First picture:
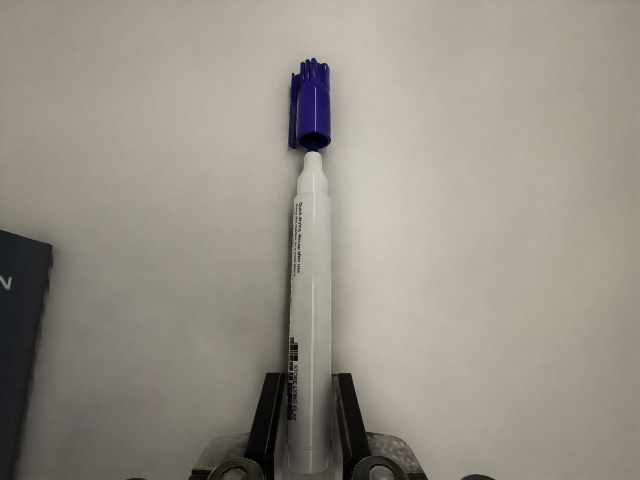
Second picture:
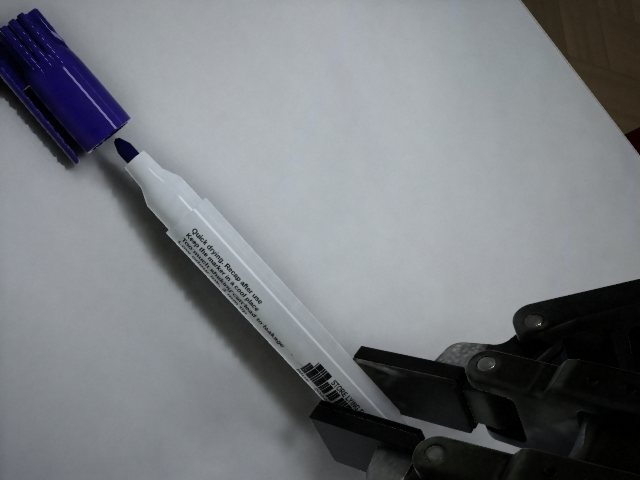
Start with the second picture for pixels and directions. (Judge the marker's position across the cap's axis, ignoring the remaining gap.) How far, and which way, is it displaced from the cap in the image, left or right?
1 mm right
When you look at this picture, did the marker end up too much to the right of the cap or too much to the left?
right
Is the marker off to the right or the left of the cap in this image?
The right
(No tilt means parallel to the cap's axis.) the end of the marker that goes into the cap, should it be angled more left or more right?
right
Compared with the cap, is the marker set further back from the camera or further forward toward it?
Further forward
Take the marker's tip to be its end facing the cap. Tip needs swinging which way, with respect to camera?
Toward the camera.
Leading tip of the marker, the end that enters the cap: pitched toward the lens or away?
Away
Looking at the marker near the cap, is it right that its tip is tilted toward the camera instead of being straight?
No
